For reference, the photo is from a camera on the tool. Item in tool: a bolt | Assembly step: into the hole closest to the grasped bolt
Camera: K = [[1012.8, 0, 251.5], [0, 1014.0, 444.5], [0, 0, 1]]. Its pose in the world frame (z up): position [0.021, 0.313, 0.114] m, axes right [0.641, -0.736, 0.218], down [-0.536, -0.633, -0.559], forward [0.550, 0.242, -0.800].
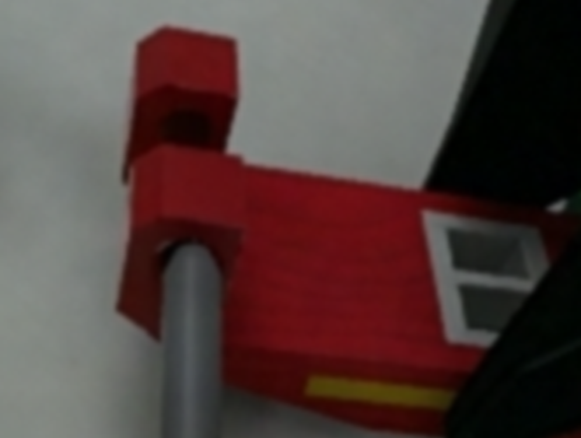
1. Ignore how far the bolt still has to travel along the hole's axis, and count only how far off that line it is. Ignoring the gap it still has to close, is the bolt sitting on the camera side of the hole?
Yes

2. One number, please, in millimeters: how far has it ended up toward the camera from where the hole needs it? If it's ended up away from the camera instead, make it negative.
+3.5 mm

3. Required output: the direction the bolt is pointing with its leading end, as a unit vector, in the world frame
[0.72, 0.68, 0.12]

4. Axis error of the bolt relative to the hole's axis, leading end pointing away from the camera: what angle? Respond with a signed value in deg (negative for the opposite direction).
-5

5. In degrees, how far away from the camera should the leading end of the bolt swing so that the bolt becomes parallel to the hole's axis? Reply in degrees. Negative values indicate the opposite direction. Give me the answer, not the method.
+5

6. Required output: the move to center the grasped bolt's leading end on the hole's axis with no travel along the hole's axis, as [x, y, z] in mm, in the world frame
[-0.1, 0.2, -3.6]

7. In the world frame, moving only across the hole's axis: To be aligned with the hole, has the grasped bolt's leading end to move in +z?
No

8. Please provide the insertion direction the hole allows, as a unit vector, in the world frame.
[0.72, 0.69, 0.02]
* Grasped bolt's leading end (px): (192, 253)
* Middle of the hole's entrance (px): (185, 134)
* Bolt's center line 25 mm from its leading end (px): (190, 406)
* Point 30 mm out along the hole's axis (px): (187, 272)
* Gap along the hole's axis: 29.7 mm
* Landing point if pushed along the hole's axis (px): (191, 116)
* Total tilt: 5°
